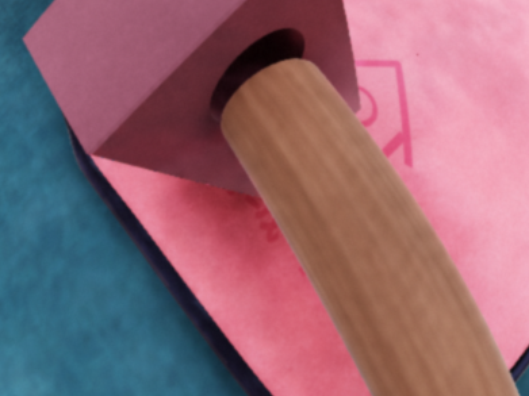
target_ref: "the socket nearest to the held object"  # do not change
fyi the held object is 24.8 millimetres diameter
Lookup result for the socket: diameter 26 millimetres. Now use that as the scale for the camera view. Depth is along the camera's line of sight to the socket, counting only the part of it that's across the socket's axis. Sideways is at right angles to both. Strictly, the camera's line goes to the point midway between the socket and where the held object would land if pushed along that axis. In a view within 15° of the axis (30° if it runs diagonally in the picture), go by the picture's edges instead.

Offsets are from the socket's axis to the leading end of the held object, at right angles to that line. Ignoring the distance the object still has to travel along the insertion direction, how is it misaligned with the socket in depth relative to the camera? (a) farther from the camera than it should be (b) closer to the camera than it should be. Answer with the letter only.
a
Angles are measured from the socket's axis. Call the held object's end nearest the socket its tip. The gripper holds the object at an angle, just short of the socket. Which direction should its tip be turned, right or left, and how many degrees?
Left, 7 degrees
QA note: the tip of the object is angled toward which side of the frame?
Right
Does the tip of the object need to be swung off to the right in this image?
No.
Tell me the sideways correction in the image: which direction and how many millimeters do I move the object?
Right, 2 mm
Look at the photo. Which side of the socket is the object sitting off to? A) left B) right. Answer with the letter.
A
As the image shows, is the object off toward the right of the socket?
No
